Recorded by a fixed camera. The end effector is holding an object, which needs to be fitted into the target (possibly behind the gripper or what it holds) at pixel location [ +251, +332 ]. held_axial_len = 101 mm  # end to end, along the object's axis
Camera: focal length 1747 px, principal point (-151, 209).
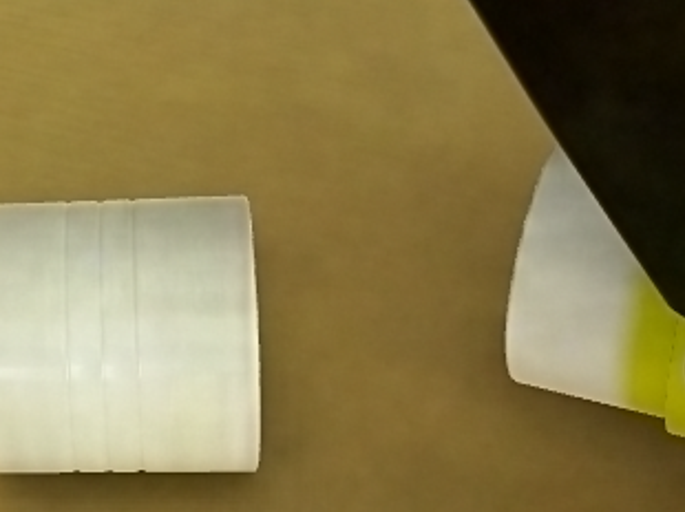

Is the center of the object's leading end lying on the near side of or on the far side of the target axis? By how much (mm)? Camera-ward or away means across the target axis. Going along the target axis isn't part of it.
Can't tell exactly from this view: probably between 14.0 mm to the near side and 5.0 mm to the far side. I'd look again from closer, or from another side.
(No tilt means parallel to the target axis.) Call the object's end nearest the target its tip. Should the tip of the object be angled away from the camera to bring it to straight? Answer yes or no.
no
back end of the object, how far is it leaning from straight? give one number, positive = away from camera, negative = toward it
-22°
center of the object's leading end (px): (544, 253)
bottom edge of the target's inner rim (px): (256, 460)
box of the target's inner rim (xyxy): [244, 205, 259, 460]
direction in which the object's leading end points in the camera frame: [-0.82, -0.20, 0.53]
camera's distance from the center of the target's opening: 19.2 cm
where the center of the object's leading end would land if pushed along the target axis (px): (251, 261)
